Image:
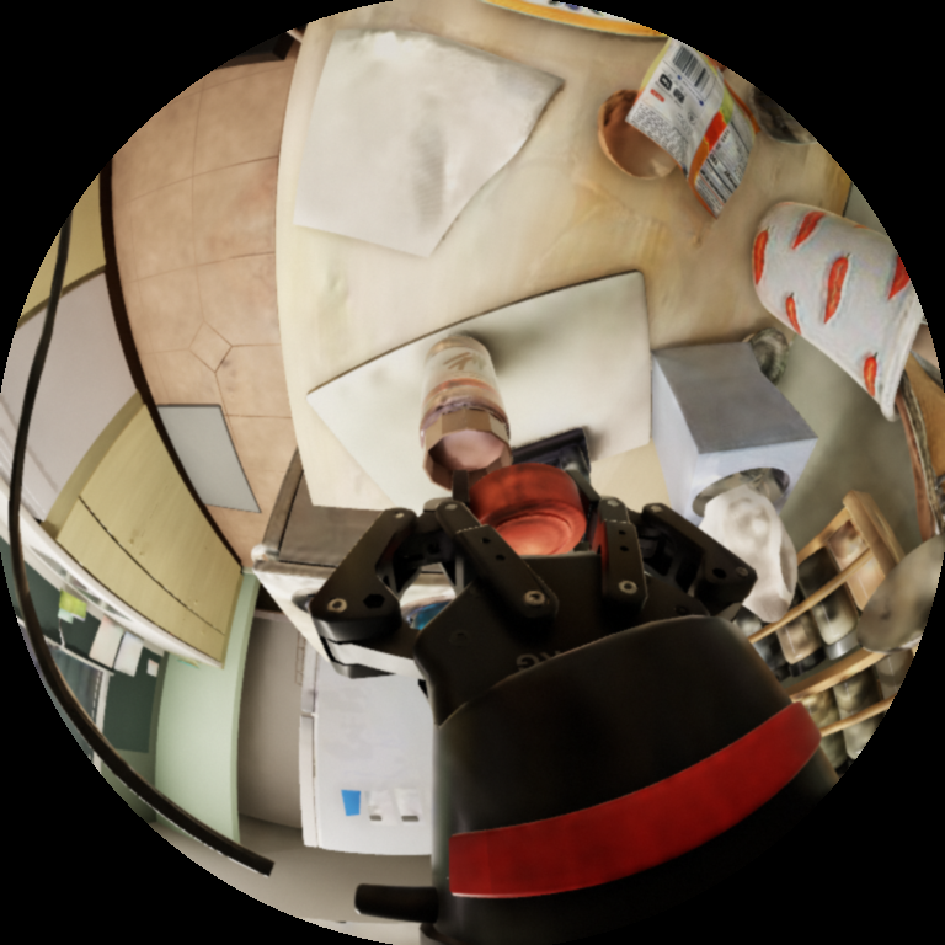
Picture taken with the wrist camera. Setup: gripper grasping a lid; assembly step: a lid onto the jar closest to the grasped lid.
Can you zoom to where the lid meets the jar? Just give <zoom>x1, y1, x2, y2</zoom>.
<zoom>340, 330, 630, 620</zoom>
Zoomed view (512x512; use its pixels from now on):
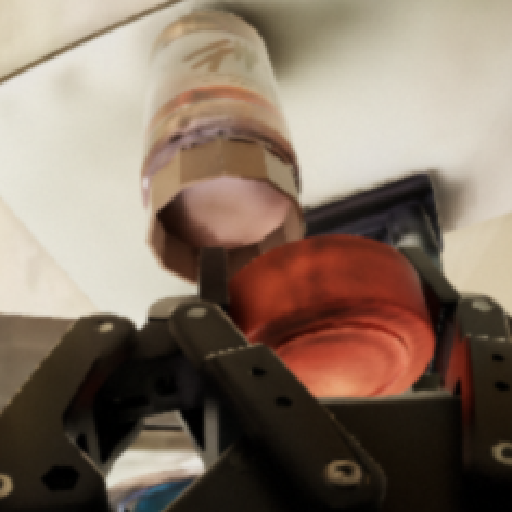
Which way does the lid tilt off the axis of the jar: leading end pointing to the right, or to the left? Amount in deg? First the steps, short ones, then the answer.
Leading end at [320, 309]
20 mm back along its center line: [332, 370]
If it were straight, that would be at [334, 371]
The difference has a component of 2.3 px to the left
At about 4.01 px/mm, that's 2.3 / 4.01 = 0.6 mm
Its back end leans asin(0.6 / 20) = 2° that way, so its leading end points to the right
Answer: right, 2°
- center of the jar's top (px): [226, 236]
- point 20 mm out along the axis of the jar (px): [232, 286]
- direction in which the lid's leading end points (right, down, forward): [-0.05, -0.70, 0.71]
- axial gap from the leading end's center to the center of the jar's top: 30.8 mm
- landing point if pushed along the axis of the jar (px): [301, 229]
